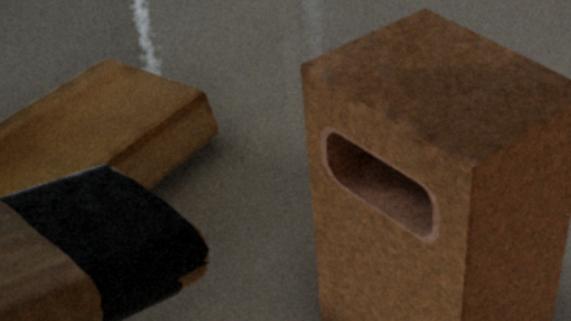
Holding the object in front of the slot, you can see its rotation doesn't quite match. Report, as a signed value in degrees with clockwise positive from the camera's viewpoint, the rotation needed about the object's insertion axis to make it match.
-3 degrees

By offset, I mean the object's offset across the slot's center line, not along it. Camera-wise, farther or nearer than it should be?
Farther

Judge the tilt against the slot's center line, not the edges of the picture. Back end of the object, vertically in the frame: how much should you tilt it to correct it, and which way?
5°, down

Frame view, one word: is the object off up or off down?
up

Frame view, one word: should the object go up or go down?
down

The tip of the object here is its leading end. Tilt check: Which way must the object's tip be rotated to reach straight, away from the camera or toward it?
The tip must be rotated 10° toward the camera.

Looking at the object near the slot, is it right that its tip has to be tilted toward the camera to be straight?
Yes
